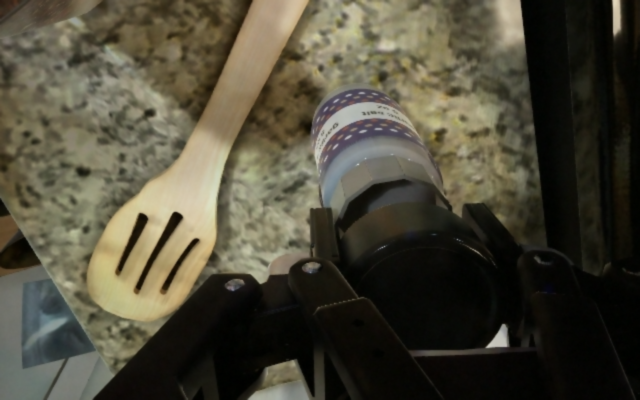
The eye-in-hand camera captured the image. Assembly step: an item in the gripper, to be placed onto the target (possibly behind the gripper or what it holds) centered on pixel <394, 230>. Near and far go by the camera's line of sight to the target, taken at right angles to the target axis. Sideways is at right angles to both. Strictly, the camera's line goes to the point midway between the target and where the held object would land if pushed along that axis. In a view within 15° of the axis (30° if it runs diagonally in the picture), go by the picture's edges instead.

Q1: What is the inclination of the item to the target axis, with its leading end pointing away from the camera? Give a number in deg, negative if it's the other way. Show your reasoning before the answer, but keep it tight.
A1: If it were straight, the item would be seen about 36° from end-on
It's seen about 33° from end-on
Its back end leans 36 - 33 = 3° closer to the camera, so its leading end points farther from the camera
Answer: 3
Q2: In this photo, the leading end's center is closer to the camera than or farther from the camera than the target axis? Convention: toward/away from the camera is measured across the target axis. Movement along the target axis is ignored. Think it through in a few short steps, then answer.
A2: Leading end at (406, 268), target at (394, 230)
Gap along the axis ≈ 17.2 mm
Pushed straight on, it lands at (395, 239)
Its miss has a component of 8.6 px farther from the camera
Scale that way ≈ 2.63 px/mm
Offset = 8.6 / 2.63 = 3.3 mm
Answer: farther
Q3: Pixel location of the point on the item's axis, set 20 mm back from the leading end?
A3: (421, 308)
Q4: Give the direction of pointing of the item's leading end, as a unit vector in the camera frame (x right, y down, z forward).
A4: [-0.04, -0.39, 0.92]
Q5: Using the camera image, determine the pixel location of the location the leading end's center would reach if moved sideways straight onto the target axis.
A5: (404, 259)
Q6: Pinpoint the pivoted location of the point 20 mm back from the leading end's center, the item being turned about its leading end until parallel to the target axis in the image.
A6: (421, 311)
